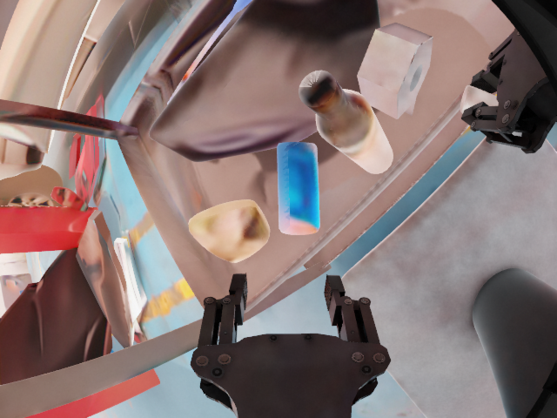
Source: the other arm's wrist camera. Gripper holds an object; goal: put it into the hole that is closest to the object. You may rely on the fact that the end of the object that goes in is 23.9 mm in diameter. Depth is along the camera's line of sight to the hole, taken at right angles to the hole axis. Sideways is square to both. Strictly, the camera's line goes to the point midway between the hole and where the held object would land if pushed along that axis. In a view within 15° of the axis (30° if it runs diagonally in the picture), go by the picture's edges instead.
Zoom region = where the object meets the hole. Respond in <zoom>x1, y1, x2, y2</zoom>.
<zoom>380, 30, 480, 130</zoom>
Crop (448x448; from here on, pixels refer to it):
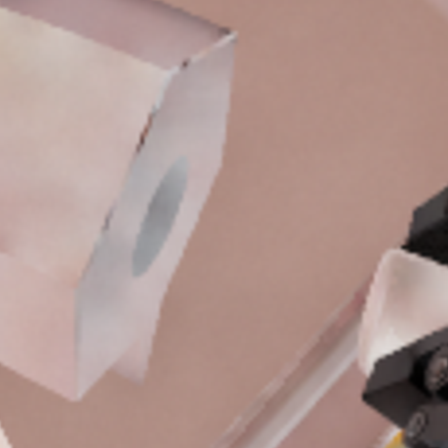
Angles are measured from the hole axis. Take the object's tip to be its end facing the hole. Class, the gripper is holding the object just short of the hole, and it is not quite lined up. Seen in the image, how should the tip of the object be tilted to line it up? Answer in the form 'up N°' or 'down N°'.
up 10°
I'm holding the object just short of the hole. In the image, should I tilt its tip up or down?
Up
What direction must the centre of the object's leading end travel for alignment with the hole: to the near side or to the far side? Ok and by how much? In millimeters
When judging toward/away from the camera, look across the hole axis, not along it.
Unclear from this view: somewhere between 20.0 mm to the near side and 6.0 mm to the near side. I'd look again from closer, or from another side.
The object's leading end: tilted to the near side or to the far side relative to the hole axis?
Near side
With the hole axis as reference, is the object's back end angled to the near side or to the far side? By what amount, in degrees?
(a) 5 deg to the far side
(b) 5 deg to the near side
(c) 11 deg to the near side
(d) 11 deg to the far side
d
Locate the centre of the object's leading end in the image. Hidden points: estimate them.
(374, 308)
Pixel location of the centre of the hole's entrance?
(161, 217)
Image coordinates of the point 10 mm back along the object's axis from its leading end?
(425, 328)
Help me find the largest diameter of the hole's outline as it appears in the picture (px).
132 px
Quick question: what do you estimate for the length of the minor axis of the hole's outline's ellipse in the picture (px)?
29 px
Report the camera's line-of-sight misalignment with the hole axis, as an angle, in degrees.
78 deg
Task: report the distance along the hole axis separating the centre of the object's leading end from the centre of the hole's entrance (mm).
40.3 mm
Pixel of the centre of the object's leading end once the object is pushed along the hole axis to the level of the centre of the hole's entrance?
(177, 203)
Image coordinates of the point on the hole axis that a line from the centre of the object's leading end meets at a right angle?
(364, 326)
